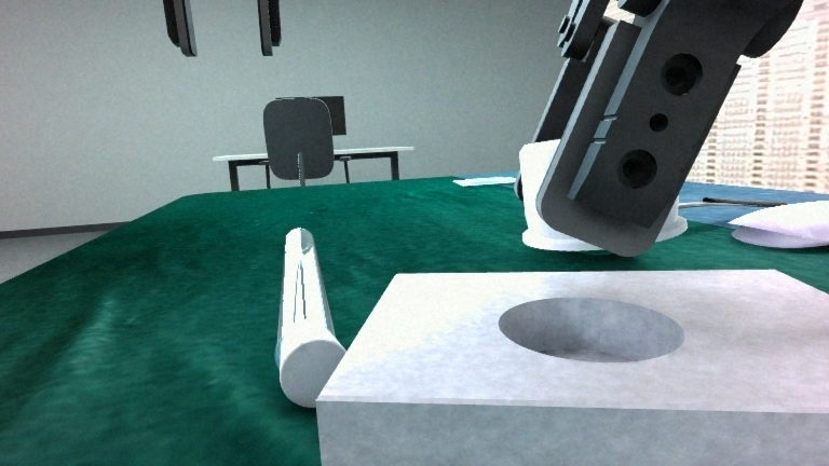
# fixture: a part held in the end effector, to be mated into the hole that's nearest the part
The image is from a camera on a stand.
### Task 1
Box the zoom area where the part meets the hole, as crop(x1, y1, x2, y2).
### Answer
crop(380, 90, 700, 410)
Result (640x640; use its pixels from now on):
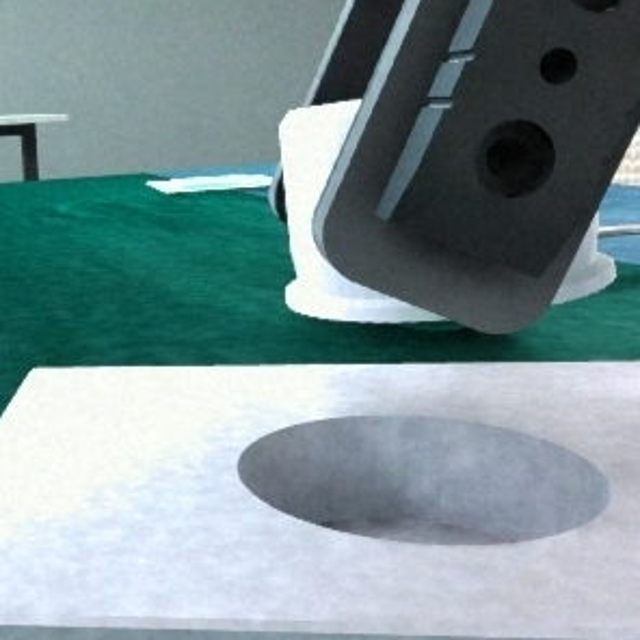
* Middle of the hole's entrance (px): (413, 469)
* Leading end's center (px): (441, 286)
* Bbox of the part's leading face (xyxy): [287, 256, 614, 322]
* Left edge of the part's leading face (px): (287, 298)
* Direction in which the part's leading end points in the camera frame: [0.15, 0.98, 0.15]
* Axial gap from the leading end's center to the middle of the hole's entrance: 16 mm
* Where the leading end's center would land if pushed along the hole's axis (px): (439, 422)
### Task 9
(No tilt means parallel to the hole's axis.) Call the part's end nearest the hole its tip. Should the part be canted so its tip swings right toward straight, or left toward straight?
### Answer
Left
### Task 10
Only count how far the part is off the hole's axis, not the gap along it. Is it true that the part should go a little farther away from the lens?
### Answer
No
